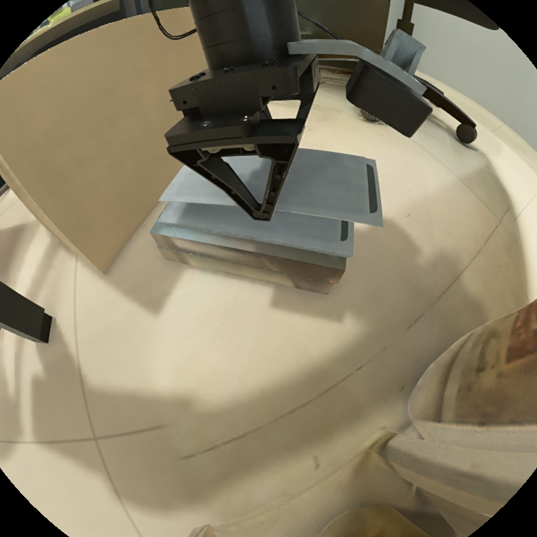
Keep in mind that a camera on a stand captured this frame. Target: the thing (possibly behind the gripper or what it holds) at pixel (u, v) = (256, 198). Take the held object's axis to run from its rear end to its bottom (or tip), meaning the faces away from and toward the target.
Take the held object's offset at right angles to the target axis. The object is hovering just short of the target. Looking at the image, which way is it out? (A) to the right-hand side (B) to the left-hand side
A
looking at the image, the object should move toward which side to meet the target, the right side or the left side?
the left side
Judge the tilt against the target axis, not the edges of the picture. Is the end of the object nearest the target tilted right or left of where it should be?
right
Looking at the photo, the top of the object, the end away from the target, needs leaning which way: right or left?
right
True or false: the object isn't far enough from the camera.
True
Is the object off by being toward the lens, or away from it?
Toward the lens, 4 mm.
